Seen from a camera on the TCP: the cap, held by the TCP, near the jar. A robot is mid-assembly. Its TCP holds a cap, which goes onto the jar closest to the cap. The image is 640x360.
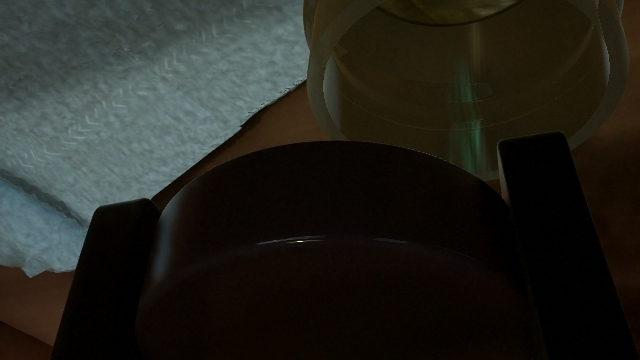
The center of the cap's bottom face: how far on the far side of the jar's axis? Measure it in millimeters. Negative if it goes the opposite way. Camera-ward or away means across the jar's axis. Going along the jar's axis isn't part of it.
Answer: 10
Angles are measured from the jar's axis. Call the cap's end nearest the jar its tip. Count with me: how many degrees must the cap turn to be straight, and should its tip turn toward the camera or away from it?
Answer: 5 degrees, toward the camera.
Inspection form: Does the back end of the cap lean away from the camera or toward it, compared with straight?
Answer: The back end leans 5° toward the camera.
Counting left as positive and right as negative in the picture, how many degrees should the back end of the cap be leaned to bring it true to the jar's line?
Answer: 5°
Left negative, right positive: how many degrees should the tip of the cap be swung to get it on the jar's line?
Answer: 5°
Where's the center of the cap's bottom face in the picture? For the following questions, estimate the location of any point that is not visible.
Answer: [336, 265]
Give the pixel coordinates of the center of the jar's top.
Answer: [460, 95]
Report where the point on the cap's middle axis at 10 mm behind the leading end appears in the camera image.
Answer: [336, 340]
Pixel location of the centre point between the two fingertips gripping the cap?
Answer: [336, 205]
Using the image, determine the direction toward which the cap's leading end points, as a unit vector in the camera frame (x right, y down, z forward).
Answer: [0.02, -0.75, 0.66]
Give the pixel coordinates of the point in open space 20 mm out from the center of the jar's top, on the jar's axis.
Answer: [467, 233]
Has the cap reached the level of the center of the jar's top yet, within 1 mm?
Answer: No
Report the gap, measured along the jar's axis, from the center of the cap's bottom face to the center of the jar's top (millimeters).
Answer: 19
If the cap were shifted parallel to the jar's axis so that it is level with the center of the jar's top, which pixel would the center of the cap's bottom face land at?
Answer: [347, 144]
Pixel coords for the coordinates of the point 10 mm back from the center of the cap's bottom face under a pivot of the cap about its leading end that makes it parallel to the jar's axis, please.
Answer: [329, 343]
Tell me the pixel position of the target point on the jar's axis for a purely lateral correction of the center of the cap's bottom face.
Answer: [466, 225]
